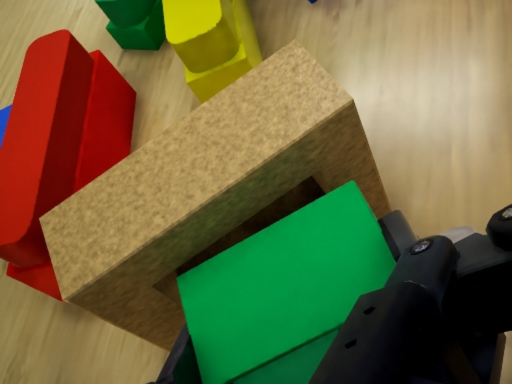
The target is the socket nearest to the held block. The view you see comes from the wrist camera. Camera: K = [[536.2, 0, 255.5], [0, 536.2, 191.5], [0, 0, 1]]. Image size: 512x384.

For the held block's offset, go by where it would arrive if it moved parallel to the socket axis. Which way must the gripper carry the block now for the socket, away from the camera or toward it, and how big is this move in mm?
Away from the camera, 4 mm.
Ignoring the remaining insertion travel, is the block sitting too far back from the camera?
No.
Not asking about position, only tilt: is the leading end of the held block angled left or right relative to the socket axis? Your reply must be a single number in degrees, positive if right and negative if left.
10
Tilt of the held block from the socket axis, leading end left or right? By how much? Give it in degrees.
10° right
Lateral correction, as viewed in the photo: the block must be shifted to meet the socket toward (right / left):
Left
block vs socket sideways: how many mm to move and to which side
8 mm, left
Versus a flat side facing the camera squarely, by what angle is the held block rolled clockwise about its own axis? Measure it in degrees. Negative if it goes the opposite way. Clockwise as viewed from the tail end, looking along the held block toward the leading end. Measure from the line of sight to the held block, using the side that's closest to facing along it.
-13
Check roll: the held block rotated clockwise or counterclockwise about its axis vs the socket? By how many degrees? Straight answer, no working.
4° counterclockwise
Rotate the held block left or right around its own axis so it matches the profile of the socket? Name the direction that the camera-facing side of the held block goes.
right
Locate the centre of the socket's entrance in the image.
[253, 248]
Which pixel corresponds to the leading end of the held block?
[281, 250]
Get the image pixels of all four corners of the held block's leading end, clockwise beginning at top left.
[174, 277], [353, 178], [380, 225], [222, 309]
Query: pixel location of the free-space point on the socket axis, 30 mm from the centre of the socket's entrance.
[296, 320]
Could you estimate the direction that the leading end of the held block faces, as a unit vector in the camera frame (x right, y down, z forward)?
[-0.29, -0.73, 0.62]
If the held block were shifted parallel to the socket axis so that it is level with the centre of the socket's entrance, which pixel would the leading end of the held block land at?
[269, 231]
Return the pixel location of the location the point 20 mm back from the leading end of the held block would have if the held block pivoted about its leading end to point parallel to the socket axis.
[312, 298]
